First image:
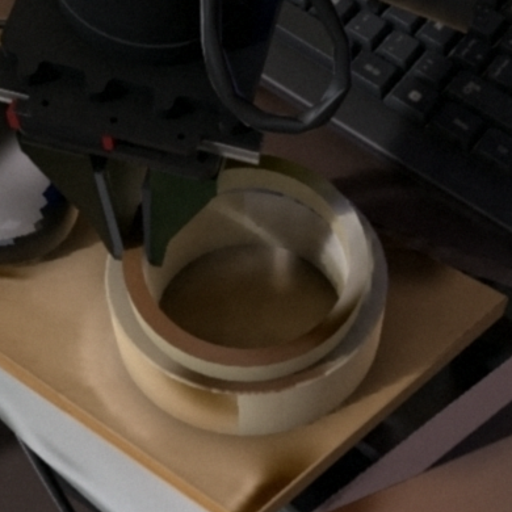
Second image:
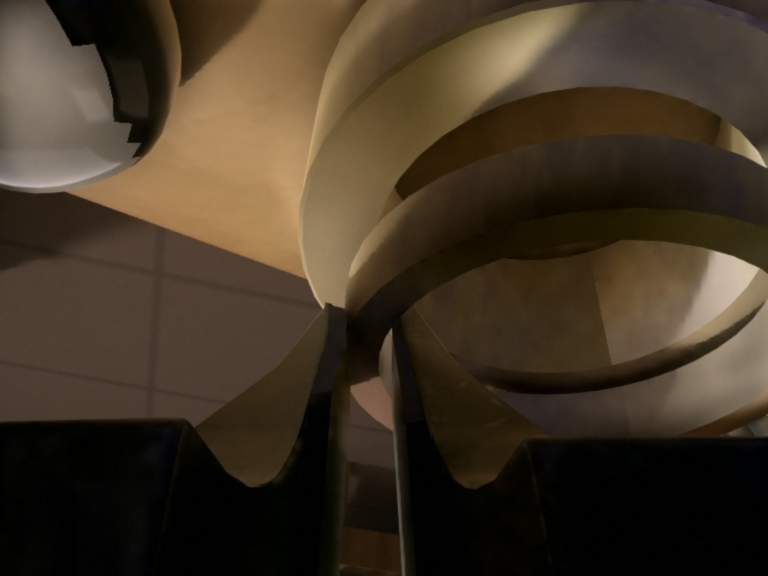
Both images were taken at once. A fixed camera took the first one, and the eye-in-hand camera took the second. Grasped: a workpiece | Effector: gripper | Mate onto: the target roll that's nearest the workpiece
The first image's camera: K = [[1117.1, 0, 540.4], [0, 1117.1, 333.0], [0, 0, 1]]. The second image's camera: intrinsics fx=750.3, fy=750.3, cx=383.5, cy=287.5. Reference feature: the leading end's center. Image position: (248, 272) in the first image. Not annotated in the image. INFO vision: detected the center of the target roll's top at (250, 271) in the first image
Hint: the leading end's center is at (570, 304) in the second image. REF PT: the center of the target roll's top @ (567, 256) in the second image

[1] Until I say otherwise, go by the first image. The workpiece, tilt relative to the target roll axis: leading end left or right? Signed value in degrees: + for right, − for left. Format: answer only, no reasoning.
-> 1
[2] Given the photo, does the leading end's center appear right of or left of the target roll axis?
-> left
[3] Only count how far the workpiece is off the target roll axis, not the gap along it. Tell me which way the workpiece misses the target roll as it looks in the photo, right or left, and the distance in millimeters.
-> Left, 1 millimeter
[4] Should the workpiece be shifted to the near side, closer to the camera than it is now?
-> No
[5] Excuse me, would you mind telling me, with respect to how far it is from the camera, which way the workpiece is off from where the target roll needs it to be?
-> Too near the camera
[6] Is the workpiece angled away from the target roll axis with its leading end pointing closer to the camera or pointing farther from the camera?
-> farther
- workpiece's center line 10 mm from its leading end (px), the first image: (248, 261)
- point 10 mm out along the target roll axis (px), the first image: (250, 257)
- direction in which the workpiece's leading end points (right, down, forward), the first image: [-0.21, 0.38, 0.90]
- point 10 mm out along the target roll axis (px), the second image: (573, 292)
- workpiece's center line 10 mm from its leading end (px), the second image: (577, 346)
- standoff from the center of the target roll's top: 8 mm
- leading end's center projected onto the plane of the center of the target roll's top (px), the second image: (565, 275)
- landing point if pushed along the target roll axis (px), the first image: (249, 283)
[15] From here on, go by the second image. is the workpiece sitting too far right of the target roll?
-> no
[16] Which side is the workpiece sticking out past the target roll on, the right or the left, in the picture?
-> left
